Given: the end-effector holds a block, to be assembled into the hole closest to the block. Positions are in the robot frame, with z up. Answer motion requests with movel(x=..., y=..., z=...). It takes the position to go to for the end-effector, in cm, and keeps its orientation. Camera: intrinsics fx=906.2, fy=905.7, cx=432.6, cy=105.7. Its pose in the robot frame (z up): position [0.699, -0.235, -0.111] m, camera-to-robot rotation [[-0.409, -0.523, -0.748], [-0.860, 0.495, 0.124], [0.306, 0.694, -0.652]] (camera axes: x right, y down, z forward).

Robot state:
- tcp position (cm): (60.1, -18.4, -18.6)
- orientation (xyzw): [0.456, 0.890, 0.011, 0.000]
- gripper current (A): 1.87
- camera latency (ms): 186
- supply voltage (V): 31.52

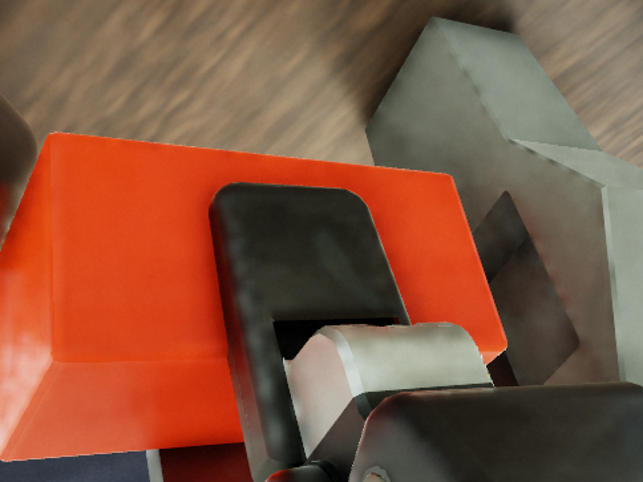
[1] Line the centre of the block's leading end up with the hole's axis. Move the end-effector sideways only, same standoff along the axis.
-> movel(x=59.9, y=-18.1, z=-18.6)

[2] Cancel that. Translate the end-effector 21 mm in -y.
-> movel(x=60.1, y=-20.5, z=-18.6)

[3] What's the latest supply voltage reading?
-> 31.52 V
